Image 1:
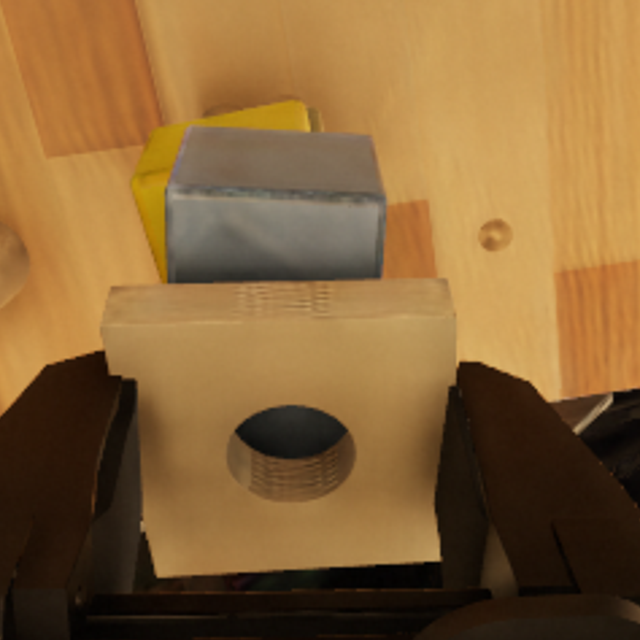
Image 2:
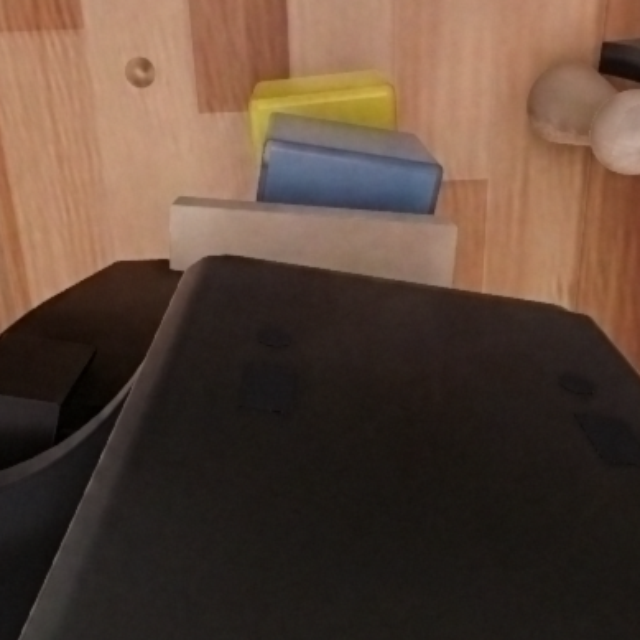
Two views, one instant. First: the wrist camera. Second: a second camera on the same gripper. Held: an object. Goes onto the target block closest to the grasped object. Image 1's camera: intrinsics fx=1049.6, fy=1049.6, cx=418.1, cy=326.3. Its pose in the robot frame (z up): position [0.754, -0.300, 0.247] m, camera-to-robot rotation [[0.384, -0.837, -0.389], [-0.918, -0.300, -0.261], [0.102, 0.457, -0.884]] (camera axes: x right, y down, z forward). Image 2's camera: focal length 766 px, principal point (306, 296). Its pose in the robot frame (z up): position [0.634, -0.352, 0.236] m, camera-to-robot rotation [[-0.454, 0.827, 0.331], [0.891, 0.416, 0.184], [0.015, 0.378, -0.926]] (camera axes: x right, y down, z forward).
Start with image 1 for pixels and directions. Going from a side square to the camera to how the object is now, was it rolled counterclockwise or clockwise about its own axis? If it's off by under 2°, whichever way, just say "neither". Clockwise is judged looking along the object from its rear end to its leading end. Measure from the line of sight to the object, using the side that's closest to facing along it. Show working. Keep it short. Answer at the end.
Across its leading end, its midline runs from (138, 421) to (447, 400)
Square to the camera, that would run from (136, 412) to (446, 410)
So it's rolled about 4° counterclockwise
Answer: counterclockwise
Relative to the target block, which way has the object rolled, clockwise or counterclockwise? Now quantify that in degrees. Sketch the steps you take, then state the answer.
Across its leading end, its midline runs from (138, 421) to (447, 400)
Matched to the target block, that would run from (136, 408) to (446, 413)
So it's rolled about 6° counterclockwise
Answer: counterclockwise, 6°
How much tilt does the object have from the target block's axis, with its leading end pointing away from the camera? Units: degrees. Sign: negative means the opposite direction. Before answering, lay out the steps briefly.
If it were straight, the object would be seen about 32° from end-on
It's seen about 39° from end-on
Its rear end leans 39 - 32 = 7° farther from the camera, so its leading end points closer to the camera
Answer: -7
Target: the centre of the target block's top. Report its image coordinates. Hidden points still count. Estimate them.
(272, 391)
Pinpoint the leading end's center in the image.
(294, 411)
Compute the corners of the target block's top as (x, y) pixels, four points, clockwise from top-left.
(161, 186), (391, 196), (363, 557), (171, 557)
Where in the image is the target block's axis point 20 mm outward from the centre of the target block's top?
(269, 472)
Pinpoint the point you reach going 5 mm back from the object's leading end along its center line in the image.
(294, 434)
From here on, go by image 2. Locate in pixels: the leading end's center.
(307, 336)
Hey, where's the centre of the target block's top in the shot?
(324, 325)
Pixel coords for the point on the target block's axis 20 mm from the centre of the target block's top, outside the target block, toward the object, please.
(329, 381)
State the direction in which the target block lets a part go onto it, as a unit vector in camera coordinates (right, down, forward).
[-0.01, -0.38, 0.93]
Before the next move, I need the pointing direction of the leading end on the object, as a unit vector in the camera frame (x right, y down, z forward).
[-0.03, -0.26, 0.96]
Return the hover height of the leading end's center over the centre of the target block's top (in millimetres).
5.4 mm
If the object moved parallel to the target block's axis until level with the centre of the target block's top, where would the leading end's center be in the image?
(306, 323)
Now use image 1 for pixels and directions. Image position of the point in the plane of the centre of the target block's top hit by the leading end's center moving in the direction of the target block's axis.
(294, 391)
